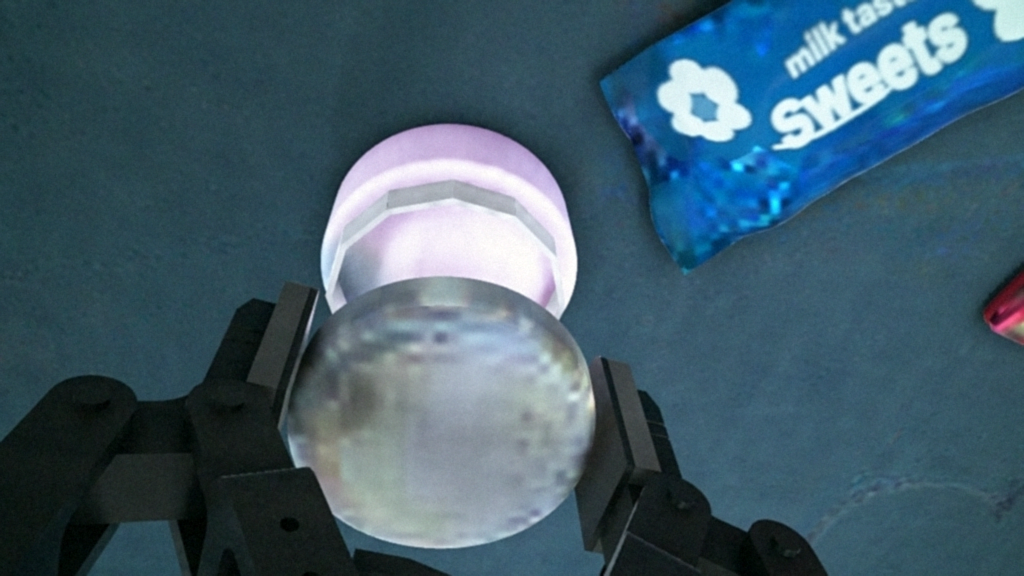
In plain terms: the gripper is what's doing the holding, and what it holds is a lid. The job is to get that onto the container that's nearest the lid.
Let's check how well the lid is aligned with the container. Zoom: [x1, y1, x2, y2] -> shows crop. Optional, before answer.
[220, 96, 700, 576]
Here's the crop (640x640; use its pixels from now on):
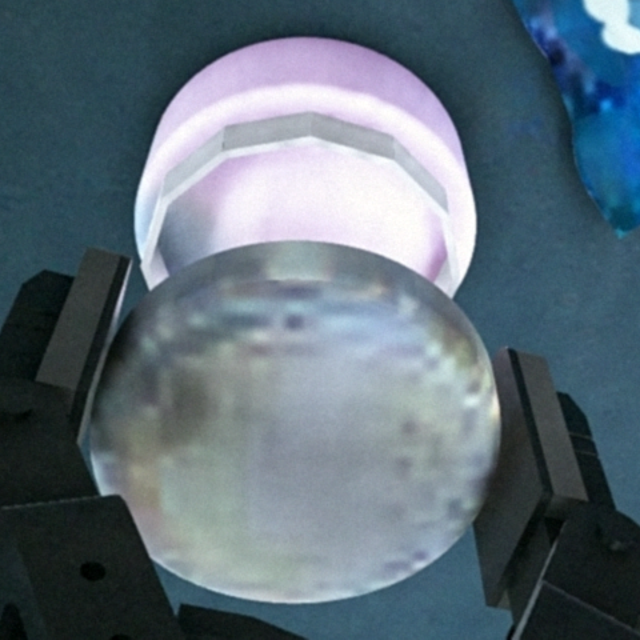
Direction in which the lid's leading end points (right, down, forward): [-0.05, -0.50, 0.87]
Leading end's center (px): (298, 413)
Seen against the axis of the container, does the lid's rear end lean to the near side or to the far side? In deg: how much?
7° to the near side
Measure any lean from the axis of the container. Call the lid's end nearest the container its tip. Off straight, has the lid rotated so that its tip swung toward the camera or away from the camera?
Away from the camera
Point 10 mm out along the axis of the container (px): (300, 311)
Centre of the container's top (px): (302, 274)
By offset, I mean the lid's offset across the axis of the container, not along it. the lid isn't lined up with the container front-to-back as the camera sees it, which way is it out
back, away from the camera
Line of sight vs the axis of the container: 38°
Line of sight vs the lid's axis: 38°
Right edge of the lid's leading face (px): (496, 417)
